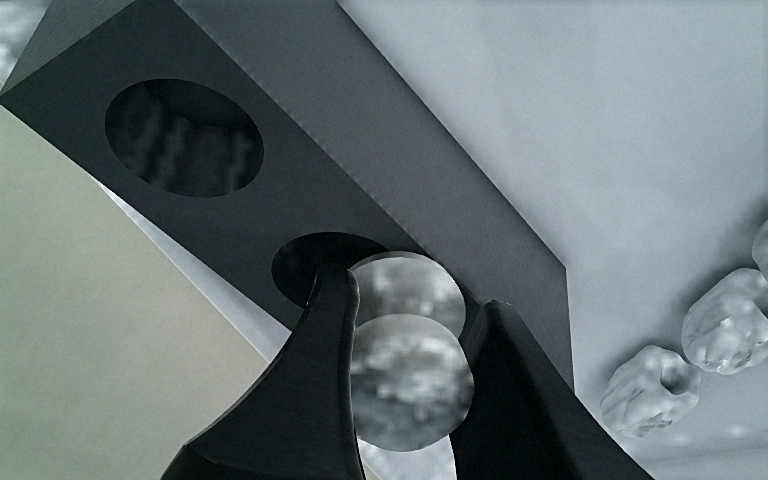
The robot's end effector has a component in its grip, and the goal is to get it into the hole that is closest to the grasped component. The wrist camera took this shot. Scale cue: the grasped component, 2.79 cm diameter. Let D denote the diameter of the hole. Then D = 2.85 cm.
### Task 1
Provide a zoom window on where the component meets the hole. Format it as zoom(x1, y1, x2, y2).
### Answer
zoom(170, 60, 580, 470)
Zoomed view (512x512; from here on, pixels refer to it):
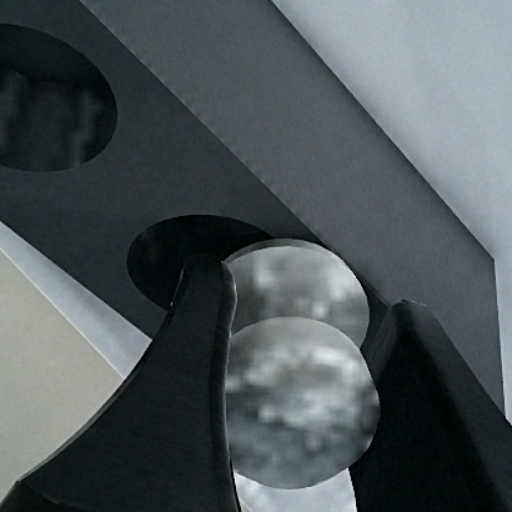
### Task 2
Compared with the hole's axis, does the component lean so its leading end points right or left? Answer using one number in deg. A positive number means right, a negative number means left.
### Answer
-5
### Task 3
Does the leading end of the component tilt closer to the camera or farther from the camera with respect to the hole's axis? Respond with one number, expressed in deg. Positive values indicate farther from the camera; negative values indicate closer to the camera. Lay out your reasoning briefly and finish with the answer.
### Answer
If it were straight, the component would be seen about 53° from end-on
It's seen about 35° from end-on
Its back end leans 53 - 35 = 18° closer to the camera, so its leading end points farther from the camera
So: 18
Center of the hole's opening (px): [211, 271]
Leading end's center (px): [281, 305]
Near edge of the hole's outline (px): [215, 215]
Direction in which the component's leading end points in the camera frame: [-0.03, -0.51, 0.86]
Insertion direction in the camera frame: [0.08, -0.75, 0.66]
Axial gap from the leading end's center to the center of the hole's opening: 5.0 mm
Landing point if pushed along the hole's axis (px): [284, 282]
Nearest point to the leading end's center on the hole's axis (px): [208, 295]
